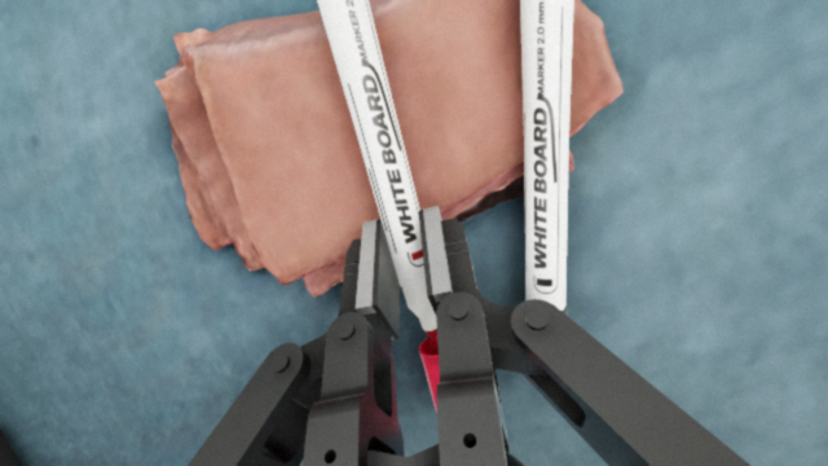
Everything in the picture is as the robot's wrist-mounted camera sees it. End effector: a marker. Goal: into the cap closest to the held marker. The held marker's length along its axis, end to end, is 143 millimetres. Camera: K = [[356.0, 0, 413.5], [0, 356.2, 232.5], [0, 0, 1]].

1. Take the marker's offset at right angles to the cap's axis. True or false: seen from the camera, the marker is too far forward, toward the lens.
True

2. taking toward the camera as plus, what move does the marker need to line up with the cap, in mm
-1.9 mm
